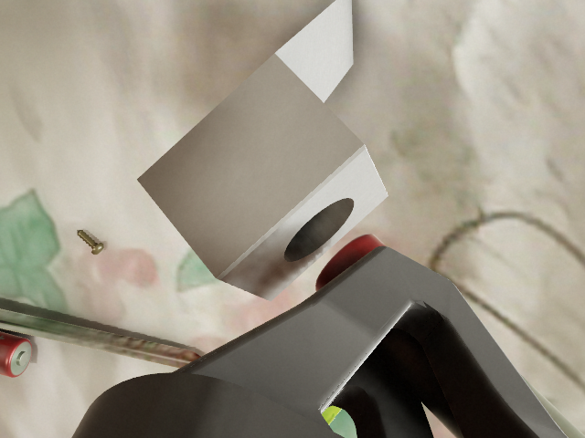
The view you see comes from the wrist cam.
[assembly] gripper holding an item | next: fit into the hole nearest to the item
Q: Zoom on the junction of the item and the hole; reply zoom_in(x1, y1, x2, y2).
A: zoom_in(260, 150, 420, 310)
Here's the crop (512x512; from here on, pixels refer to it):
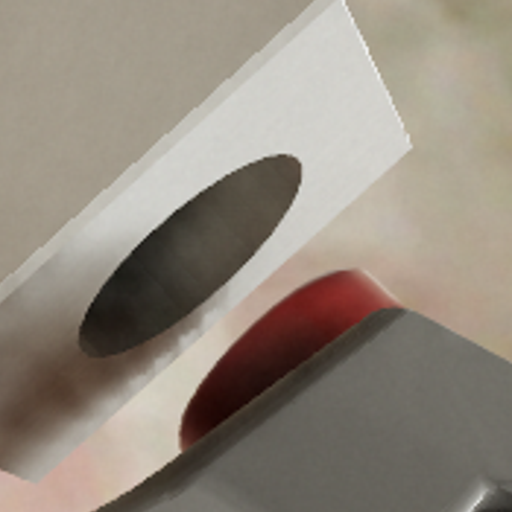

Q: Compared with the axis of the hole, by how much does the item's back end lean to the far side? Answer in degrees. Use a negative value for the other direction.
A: -1

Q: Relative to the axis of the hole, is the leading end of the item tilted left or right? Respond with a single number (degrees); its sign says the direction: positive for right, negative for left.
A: -3

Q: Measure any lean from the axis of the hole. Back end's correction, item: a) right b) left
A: b

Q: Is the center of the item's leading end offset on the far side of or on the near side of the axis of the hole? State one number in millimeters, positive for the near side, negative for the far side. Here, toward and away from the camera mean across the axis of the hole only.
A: -3.3

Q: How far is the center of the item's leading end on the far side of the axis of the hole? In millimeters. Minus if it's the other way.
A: 3.3

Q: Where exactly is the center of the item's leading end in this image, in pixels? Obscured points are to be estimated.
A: (252,341)

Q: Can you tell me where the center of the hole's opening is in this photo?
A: (192,258)

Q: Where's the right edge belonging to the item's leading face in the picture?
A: (340,254)

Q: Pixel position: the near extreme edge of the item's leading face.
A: (227,314)

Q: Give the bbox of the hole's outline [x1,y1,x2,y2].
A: [78, 154, 302, 357]

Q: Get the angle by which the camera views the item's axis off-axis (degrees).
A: 74

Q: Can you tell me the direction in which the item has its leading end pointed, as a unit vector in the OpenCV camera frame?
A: [-0.66, -0.66, 0.36]

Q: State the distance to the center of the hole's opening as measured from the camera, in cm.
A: 12.0 cm

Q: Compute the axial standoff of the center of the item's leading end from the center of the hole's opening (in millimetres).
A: 4.8

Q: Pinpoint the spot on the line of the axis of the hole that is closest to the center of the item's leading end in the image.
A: (249,322)

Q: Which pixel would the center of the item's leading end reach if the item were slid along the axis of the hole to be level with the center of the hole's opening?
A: (196,278)

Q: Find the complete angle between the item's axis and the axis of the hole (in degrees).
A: 3
